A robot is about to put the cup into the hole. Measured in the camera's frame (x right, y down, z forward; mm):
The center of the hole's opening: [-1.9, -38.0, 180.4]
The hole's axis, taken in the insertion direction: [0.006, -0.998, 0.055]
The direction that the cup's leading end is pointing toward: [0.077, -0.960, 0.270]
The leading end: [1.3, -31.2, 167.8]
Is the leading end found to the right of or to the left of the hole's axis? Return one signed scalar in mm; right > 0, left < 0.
3

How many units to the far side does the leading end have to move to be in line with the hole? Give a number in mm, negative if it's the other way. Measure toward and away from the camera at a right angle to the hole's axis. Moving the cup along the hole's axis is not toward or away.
12

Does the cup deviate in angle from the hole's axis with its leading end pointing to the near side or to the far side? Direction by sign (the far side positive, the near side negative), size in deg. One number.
13

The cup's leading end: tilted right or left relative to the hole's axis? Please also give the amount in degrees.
4° right
